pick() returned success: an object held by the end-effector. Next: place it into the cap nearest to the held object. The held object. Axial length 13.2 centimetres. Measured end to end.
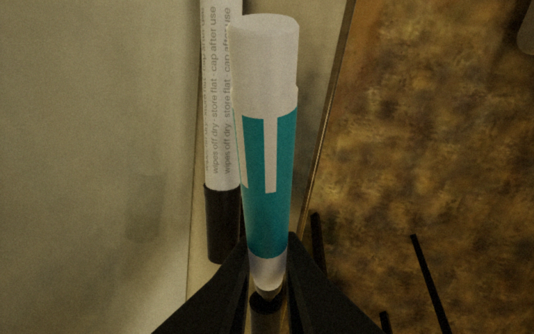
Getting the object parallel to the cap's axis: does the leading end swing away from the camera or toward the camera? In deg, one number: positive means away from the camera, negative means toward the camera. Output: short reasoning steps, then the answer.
If it were straight, the object would be seen about 45° from end-on
It's seen about 21° from end-on
Its tail end leans 45 - 21 = 24° toward the camera, so its leading end points away from the camera
Answer: -24
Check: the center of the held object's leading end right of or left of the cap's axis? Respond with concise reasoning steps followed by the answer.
Leading end at [268, 299], cap at [265, 300]
Gap along the axis ≈ 1.2 mm
Pushed straight in, it lands at [268, 301]
Its miss has a component of 2.9 px right
Scale that way ≈ 1.89 px/mm
Offset = 2.9 / 1.89 = 1.5 mm
Answer: Right
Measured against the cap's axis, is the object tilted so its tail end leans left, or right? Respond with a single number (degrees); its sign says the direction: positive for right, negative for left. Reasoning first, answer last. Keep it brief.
Leading end at [268, 299]
50 mm back along its center line: [267, 248]
If it were straight, that would be at [269, 215]
The difference has a component of 1.9 px left
At about 2.3 px/mm, that's 1.9 / 2.3 = 0.8 mm
Its tail end leans asin(0.8 / 50) = 1° that way, so its leading end points right
Answer: -1
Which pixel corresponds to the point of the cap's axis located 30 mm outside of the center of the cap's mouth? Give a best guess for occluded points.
[266, 252]
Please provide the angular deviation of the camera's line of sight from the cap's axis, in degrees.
45 degrees
